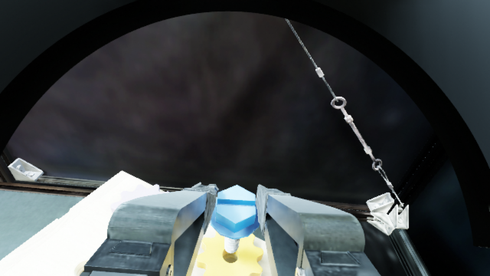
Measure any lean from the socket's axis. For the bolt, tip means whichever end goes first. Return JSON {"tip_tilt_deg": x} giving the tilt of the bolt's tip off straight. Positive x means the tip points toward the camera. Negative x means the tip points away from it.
{"tip_tilt_deg": -5.8}
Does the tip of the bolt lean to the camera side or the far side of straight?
It leans to the far side, by 5.8°.
